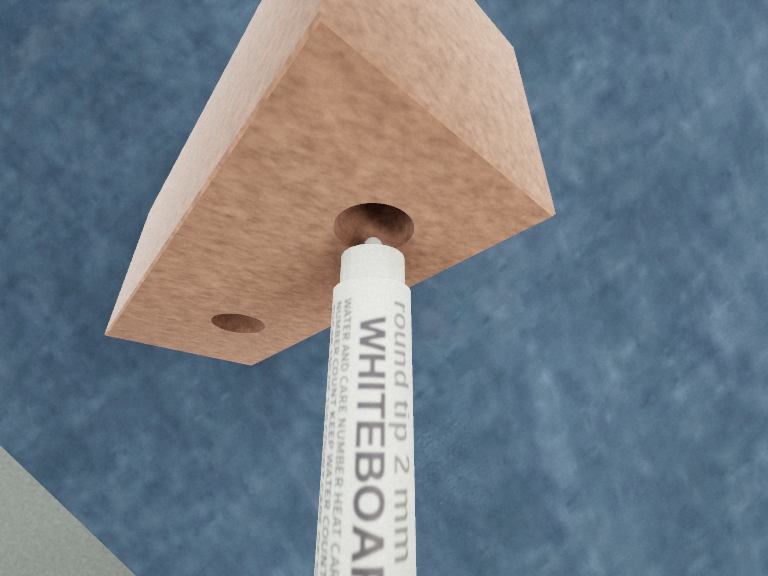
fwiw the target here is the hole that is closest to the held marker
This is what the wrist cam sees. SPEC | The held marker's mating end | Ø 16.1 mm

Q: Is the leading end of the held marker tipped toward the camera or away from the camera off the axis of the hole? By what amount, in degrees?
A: 5 deg toward
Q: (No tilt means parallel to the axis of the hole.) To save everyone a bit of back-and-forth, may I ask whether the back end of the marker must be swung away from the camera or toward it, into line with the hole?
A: Toward
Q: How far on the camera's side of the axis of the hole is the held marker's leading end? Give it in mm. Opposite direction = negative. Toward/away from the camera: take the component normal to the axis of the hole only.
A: -2.9
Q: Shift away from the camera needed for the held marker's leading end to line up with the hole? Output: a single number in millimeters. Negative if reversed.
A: -2.9
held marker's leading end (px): (373, 238)
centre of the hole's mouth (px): (373, 229)
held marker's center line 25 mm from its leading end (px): (370, 349)
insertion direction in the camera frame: [0.01, -0.88, 0.47]
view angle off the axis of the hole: 54 deg
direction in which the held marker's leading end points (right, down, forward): [0.01, -0.92, 0.39]
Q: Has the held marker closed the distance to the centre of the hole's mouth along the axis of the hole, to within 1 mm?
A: yes
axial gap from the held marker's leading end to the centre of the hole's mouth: 0.2 mm
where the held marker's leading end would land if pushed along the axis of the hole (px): (373, 237)
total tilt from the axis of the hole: 5 deg
